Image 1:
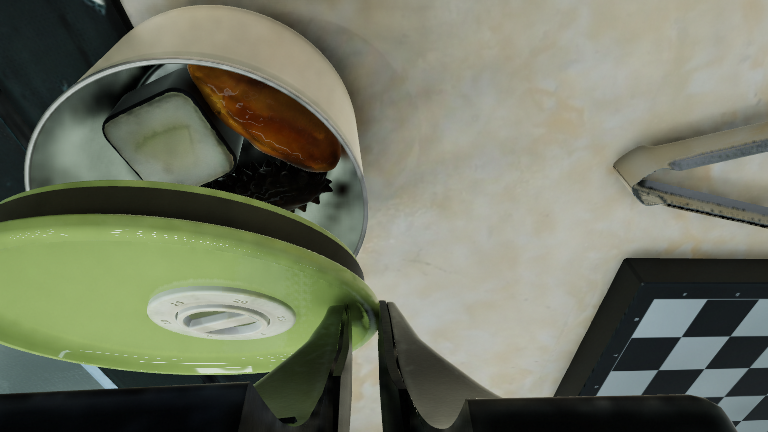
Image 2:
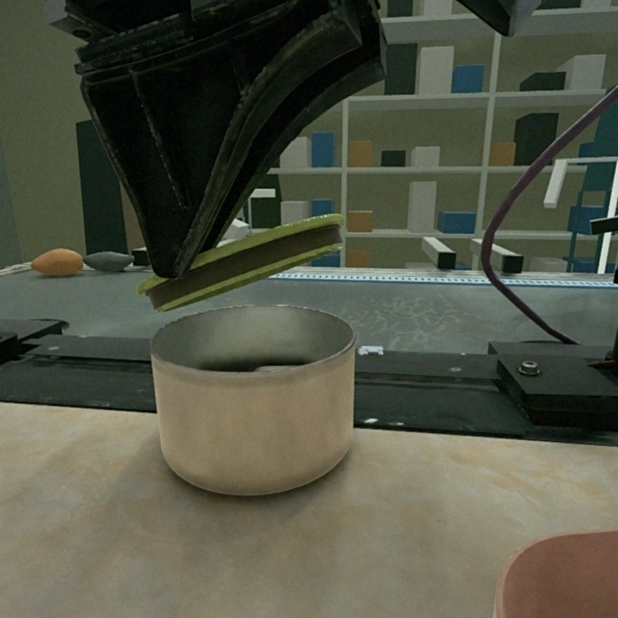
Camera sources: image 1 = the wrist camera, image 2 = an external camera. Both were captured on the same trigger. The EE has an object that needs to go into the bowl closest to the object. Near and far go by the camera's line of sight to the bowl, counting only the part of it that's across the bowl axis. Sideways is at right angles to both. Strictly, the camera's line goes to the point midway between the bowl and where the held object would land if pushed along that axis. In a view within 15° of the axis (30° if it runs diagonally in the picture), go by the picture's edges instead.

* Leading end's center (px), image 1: (189, 278)
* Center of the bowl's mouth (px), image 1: (209, 216)
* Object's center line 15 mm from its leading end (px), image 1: (180, 325)
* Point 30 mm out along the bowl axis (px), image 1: (190, 275)
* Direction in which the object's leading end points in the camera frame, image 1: [-0.04, -0.86, 0.51]
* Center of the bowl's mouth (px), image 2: (255, 333)
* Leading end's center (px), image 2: (252, 280)
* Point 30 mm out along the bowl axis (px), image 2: (253, 281)
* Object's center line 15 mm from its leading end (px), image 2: (243, 254)
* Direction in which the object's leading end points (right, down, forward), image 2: [0.34, 0.94, 0.07]
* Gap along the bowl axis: 30.8 mm
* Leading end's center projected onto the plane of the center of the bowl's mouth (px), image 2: (254, 332)
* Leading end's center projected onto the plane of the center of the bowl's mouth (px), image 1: (208, 217)
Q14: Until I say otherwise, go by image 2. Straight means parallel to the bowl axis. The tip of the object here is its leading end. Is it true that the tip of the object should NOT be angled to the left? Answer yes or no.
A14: no
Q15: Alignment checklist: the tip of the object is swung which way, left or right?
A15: right
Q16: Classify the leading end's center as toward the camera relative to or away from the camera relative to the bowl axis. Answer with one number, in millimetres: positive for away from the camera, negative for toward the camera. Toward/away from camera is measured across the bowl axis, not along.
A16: +0.5
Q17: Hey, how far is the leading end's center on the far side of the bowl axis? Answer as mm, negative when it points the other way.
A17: +0.5
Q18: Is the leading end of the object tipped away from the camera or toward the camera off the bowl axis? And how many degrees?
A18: Toward, 13°
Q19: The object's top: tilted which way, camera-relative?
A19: Away from the camera.
